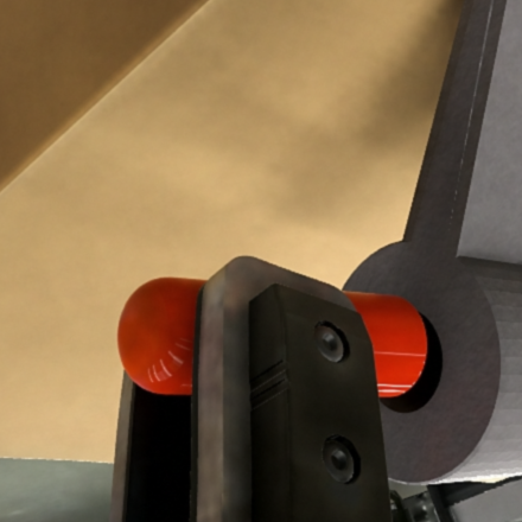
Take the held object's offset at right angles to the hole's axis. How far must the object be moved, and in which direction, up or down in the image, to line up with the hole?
2.3 mm down
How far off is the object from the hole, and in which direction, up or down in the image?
2.3 mm up
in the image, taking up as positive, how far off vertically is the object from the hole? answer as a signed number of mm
+2.3 mm
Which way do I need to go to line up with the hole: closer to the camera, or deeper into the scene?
Deeper into the scene.
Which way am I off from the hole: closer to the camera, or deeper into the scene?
Closer to the camera.
